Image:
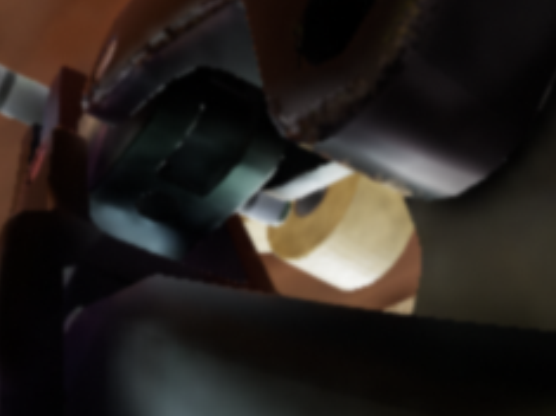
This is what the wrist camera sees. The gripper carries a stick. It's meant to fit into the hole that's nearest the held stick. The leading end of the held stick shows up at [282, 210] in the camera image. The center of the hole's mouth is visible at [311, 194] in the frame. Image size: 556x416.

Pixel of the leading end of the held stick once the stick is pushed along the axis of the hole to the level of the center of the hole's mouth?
[317, 230]
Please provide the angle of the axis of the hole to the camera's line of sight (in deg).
59°
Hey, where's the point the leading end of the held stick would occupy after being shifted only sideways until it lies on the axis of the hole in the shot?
[277, 174]
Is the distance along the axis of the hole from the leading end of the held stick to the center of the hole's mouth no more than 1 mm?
No
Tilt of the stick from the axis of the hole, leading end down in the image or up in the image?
Up
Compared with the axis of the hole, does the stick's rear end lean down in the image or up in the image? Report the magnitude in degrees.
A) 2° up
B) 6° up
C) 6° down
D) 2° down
C
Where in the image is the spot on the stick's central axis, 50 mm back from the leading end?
[66, 119]
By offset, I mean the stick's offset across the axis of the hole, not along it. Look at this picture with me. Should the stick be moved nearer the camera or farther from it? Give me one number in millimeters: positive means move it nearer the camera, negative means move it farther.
-10.2 mm
